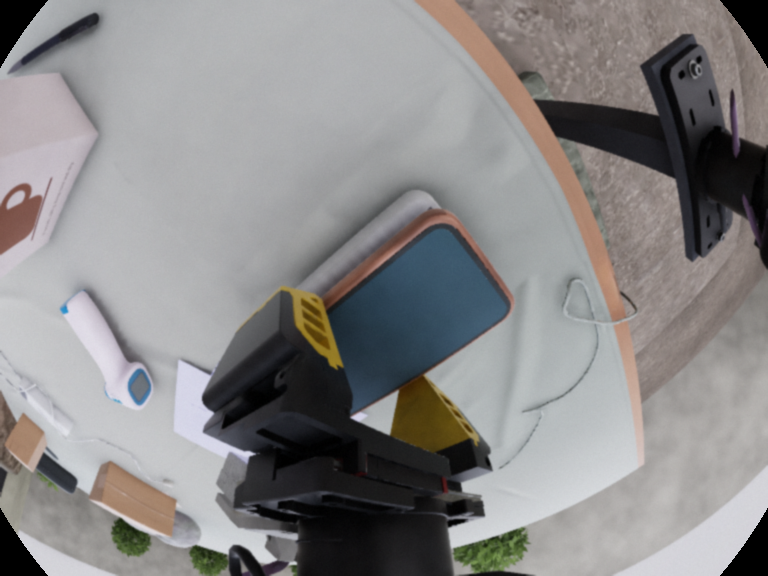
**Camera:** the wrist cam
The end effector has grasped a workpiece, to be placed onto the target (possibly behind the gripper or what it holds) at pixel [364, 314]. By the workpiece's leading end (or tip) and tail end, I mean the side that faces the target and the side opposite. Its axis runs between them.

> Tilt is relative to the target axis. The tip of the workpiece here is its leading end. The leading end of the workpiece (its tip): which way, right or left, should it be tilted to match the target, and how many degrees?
Right, 4°
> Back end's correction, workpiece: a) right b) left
b
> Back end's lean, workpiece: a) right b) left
a
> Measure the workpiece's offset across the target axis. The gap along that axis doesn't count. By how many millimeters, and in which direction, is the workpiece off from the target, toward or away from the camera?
8.6 mm away from the camera
